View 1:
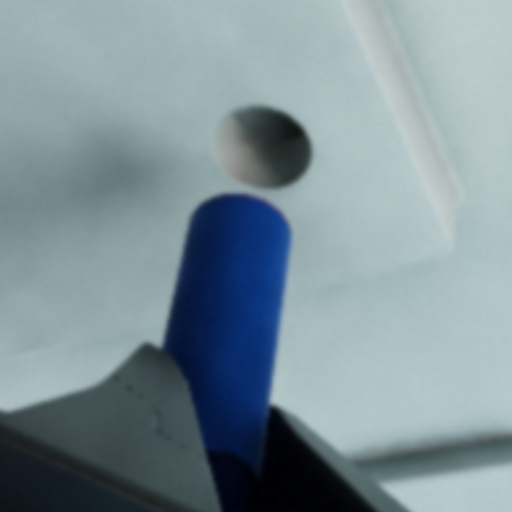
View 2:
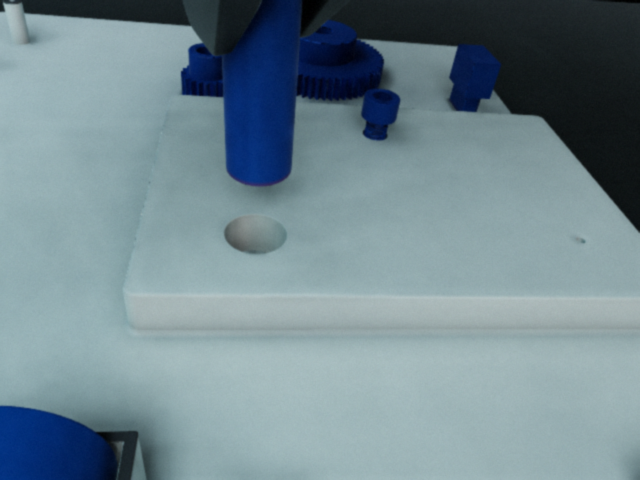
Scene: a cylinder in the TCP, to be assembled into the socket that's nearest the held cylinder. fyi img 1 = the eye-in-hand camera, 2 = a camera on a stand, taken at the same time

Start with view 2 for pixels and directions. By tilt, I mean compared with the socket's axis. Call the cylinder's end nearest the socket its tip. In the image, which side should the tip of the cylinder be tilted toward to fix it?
Left
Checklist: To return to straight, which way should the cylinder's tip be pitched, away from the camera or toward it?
The tip should be pitched 3° toward the camera.
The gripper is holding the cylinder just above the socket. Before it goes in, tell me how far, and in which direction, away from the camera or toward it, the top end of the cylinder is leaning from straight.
3 degrees, toward the camera
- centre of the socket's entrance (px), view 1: (261,149)
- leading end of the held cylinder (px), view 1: (240,232)
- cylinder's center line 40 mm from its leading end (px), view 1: (205,429)
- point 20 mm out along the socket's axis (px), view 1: (239,227)
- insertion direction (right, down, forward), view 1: [0.17, -0.75, 0.64]
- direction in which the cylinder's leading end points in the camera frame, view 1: [0.11, -0.76, 0.64]
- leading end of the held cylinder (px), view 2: (259,167)
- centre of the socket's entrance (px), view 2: (255,232)
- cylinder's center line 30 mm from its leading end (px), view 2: (260,51)
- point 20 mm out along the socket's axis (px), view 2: (258,171)
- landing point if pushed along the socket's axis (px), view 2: (256,233)
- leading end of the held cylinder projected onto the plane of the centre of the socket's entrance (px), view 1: (263,148)
